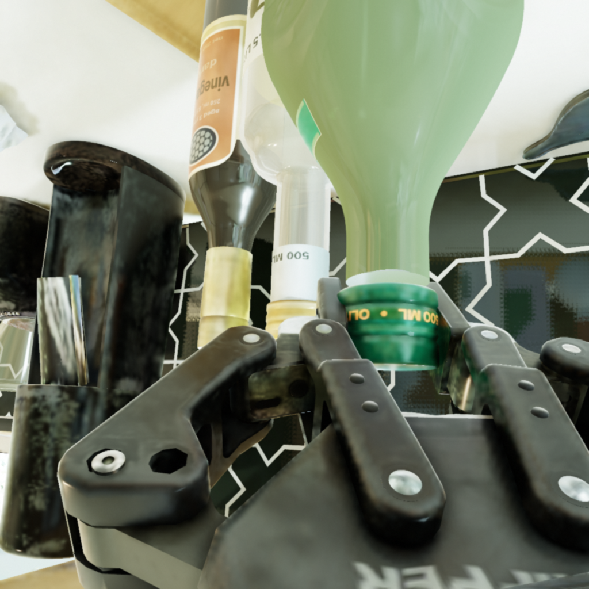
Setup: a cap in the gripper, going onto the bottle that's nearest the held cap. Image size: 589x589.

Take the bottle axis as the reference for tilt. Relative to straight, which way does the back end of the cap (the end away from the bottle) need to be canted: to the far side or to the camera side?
Camera side
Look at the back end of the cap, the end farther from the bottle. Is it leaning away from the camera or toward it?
Away
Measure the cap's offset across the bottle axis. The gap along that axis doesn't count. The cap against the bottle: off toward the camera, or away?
away
